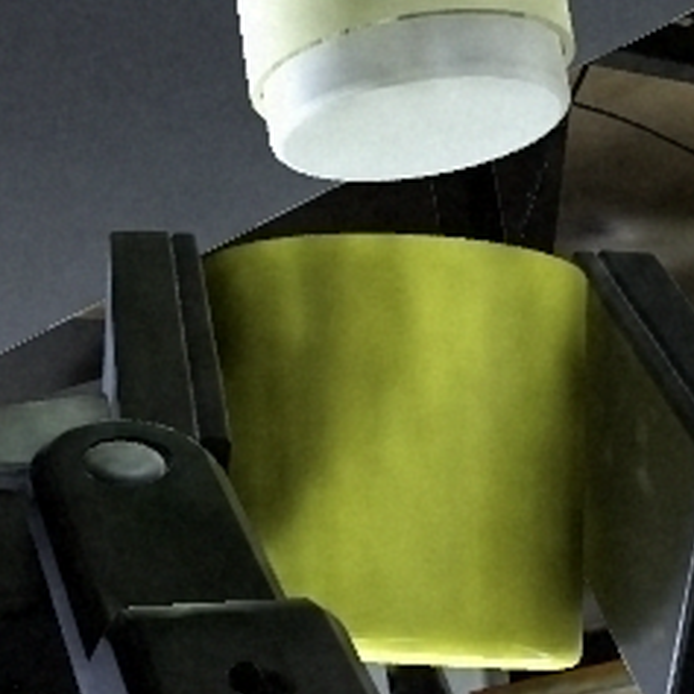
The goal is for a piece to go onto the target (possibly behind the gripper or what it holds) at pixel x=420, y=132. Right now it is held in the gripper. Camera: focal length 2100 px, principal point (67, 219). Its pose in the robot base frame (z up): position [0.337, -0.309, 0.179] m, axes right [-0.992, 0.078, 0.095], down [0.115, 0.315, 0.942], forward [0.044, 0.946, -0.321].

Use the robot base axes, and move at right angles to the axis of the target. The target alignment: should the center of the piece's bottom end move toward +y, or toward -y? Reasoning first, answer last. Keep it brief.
Move to the right ≈ 4.1 mm, along [-0.99, -0.12, 0.00]
Move further from the camera ≈ 4.1 mm, along [-0.12, 0.99, 0.00]
y: 4.1 × -0.12 + 4.1 × 0.99 = 3.6 mm
=> +y
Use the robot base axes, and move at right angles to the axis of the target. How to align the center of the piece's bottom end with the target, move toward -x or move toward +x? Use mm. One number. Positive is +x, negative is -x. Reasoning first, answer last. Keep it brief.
Move to the right ≈ 4.1 mm, along [-0.99, -0.12, 0.00]
Move further from the camera ≈ 4.1 mm, along [-0.12, 0.99, 0.00]
x: 4.1 × -0.99 + 4.1 × -0.12 = -4.6 mm
=> -4.6
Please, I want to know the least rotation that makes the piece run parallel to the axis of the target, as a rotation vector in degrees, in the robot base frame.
[5, -9, 0]
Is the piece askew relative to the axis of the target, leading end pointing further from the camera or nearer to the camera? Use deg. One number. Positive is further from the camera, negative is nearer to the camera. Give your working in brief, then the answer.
If it were straight, the piece would be seen about 74° from end-on
It's seen about 78° from end-on
Its tail end leans 78 - 74 = 4° further from the camera, so its leading end points nearer to the camera
=> -4
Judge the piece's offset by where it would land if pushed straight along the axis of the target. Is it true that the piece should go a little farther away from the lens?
Yes
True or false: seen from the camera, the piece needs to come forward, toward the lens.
False
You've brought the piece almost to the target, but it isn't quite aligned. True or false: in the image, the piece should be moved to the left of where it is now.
False
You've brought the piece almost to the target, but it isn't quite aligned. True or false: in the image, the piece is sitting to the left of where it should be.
True
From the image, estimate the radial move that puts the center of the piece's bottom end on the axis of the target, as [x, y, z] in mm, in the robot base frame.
[-4.6, 3.6, 0.0]
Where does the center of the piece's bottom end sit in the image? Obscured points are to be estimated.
(391, 275)
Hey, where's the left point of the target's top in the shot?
(271, 156)
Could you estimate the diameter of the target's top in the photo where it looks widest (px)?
304 px
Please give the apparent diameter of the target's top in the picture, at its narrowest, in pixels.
101 px
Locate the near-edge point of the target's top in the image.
(414, 78)
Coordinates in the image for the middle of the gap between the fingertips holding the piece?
(370, 352)
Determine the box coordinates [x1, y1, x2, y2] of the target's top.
[273, 73, 573, 184]
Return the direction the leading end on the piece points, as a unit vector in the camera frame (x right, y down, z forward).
[0.06, -0.97, 0.22]
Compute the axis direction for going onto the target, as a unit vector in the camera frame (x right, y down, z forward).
[-0.09, -0.94, 0.32]
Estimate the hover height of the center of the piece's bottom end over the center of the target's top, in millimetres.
13.0 mm
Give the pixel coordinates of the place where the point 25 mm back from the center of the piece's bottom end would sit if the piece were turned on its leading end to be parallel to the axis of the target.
(438, 590)
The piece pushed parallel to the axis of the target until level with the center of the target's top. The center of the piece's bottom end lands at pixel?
(368, 123)
